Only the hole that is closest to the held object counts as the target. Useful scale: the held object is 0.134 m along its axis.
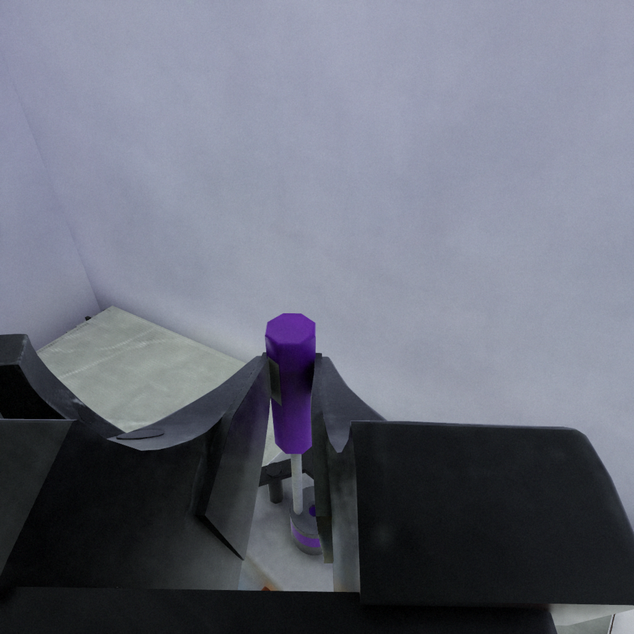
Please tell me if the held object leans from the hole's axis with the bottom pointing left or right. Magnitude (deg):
0°

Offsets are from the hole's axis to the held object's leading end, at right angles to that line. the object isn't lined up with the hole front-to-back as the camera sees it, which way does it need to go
back, away from the camera

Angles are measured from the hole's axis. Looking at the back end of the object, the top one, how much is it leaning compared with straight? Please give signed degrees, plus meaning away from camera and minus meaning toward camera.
-3°
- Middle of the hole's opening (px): [315, 509]
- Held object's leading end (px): [298, 512]
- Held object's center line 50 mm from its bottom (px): [296, 462]
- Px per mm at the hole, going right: 1.8
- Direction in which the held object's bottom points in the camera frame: [-0.01, 0.78, 0.63]
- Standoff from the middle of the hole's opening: 0.9 mm
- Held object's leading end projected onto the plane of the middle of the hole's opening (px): [298, 513]
